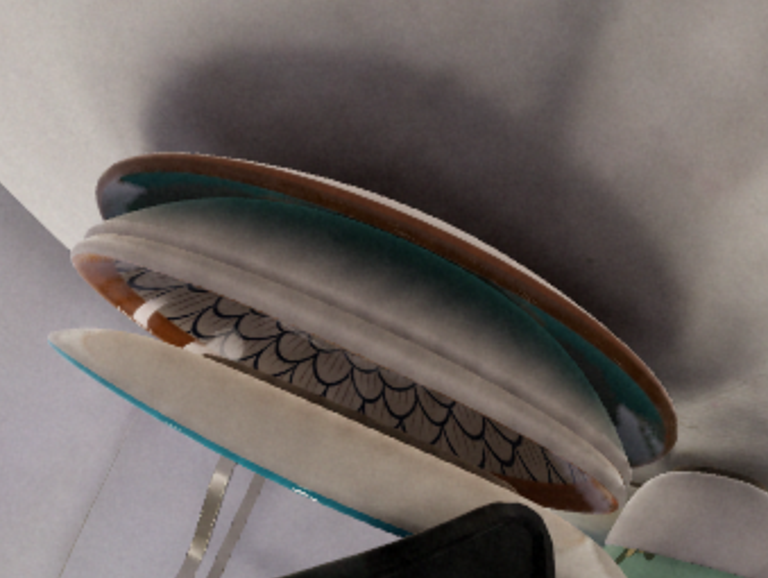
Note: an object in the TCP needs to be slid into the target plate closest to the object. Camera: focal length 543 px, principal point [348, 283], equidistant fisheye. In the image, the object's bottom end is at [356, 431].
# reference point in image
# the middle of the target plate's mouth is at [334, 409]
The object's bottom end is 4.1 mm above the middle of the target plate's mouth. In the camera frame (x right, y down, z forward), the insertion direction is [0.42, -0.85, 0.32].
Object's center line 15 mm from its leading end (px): [338, 470]
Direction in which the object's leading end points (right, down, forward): [0.41, -0.86, 0.32]
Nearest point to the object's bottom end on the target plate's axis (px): [329, 419]
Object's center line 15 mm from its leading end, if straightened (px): [338, 470]
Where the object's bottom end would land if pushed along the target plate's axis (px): [361, 421]
